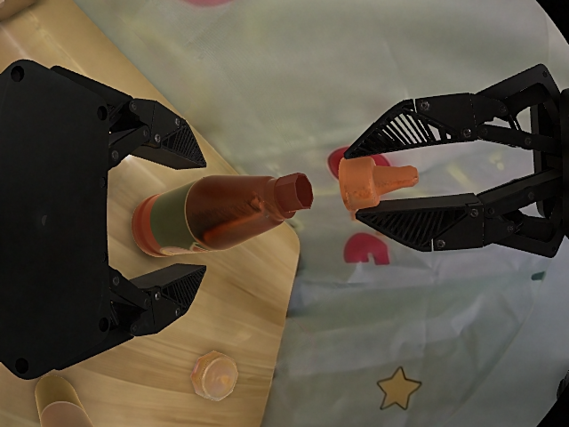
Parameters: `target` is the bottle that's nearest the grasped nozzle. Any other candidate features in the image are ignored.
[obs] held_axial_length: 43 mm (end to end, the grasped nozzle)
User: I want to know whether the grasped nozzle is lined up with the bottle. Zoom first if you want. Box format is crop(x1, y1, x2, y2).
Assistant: crop(290, 110, 480, 300)
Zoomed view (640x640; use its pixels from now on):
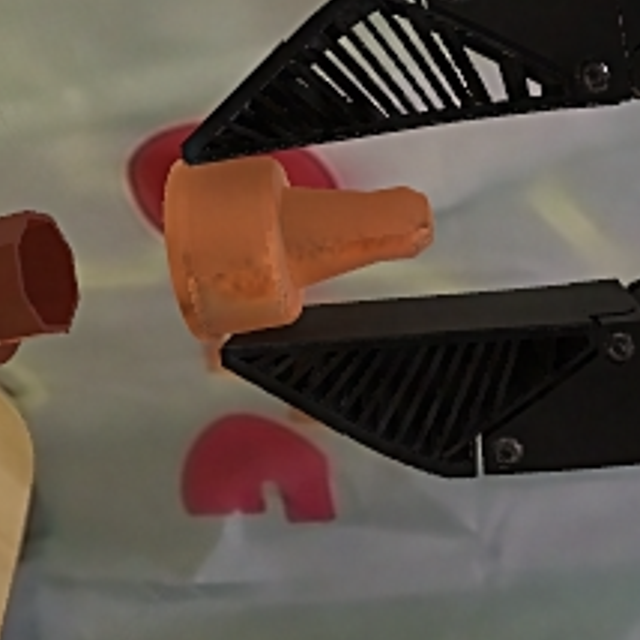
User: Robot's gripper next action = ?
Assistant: Swing the grasped nozzle's tail end 4° up in the image and 2° closer to the camera, pivoting on its leading end. Shift the grasped nozzle 2 mm up in the image. Then slide it straight on.
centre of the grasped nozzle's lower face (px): (193, 251)
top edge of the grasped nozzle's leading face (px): (178, 160)
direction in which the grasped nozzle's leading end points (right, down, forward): [-0.86, 0.09, 0.51]
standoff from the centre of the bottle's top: 29 mm
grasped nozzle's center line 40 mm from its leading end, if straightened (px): (415, 207)
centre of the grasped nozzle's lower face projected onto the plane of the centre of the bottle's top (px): (51, 281)
